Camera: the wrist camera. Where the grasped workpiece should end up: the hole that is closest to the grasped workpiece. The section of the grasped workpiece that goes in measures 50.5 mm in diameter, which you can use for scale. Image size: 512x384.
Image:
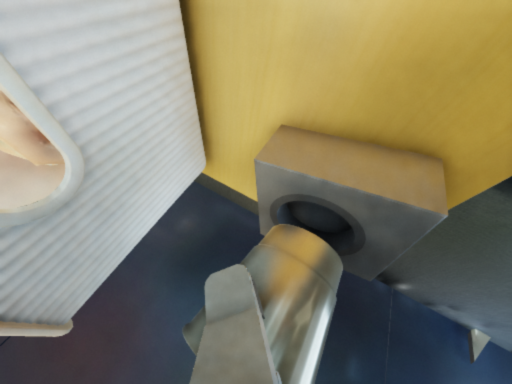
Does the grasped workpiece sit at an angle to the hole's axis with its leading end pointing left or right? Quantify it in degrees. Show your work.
Leading end at (304, 248)
30 mm back along its center line: (281, 292)
If it were straight, that would be at (286, 295)
The difference has a component of 6.4 px left
At about 1.93 px/mm, that's 6.4 / 1.93 = 3.3 mm
Its rear end leans asin(3.3 / 30) = 6° that way, so its leading end points right
Answer: Right, 6°
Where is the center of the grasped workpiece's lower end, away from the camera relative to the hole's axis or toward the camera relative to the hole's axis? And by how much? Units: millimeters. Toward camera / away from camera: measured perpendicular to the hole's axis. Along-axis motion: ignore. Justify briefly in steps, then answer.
Leading end at (304, 248), hole at (312, 228)
Gap along the axis ≈ 16.2 mm
Pushed straight in, it lands at (312, 228)
Its miss has a component of 0.1 px toward the camera
Scale that way ≈ 0.8 px/mm
Offset = 0.1 / 0.8 = 0.1 mm
Answer: Toward, 0.1 mm
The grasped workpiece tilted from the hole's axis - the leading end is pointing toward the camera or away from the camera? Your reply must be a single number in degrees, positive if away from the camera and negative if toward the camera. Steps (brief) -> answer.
If it were straight, the grasped workpiece would be seen about 63° from end-on
It's seen about 66° from end-on
Its rear end leans 66 - 63 = 3° away from the camera, so its leading end points toward the camera
Answer: -3
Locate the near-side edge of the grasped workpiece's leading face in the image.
(311, 231)
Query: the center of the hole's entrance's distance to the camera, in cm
14.1 cm
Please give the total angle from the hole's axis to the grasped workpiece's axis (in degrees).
7°
